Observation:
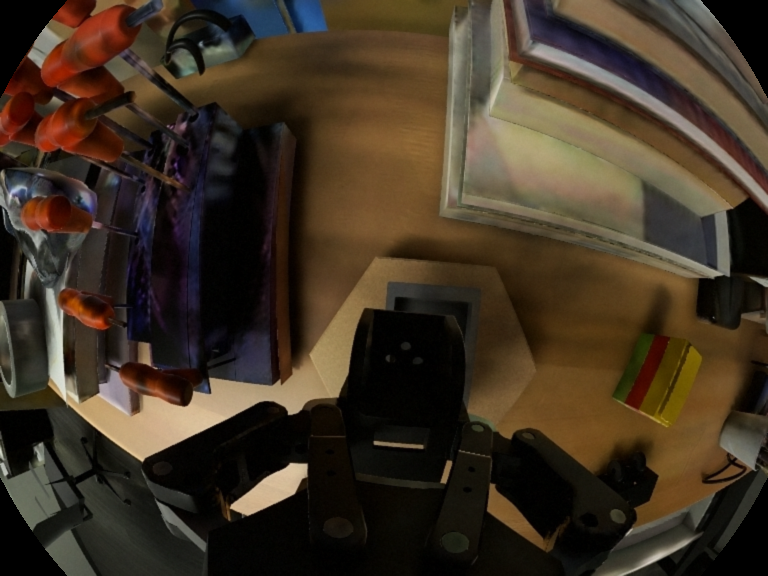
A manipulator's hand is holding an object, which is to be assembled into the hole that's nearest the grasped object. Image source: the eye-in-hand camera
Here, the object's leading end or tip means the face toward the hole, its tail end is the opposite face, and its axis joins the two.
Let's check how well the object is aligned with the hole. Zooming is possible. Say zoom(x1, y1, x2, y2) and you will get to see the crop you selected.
zoom(260, 250, 530, 520)
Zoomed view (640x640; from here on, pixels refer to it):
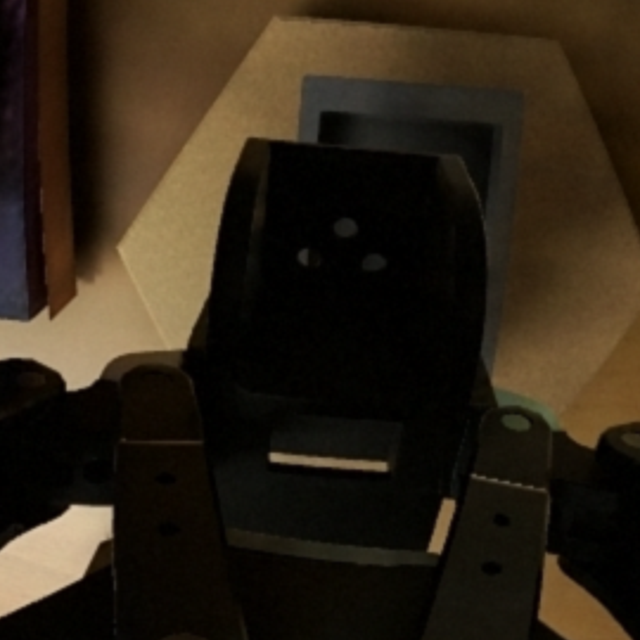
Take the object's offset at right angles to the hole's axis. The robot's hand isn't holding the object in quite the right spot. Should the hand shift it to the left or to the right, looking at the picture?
It should shift it to the right.
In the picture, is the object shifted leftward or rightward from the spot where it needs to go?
It's shifted leftward.
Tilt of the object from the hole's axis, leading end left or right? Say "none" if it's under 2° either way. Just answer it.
none
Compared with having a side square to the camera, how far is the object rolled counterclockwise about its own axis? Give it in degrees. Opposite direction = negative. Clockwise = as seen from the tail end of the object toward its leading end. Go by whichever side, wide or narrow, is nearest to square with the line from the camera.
-4
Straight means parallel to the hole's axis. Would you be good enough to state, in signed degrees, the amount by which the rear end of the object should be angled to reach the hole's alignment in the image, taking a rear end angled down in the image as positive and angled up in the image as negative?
-13°
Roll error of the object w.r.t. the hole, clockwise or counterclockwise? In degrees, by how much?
Clockwise, 1°
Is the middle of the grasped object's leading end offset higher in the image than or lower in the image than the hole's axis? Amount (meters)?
Lower, 0.0023 m
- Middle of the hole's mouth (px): (397, 276)
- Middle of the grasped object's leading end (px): (334, 317)
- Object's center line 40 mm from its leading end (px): (329, 428)
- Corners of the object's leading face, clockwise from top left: (245, 134), (461, 155), (404, 457), (228, 440)
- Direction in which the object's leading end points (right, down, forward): [0.07, -0.20, 0.98]
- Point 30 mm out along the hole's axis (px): (409, 308)
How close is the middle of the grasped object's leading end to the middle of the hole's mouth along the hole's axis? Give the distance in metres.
Unclear from nearly end-on: roughly 0.0150 to 0.0350 m. A side view would settle it.
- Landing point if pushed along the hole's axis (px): (334, 285)
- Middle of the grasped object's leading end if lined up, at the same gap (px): (408, 306)
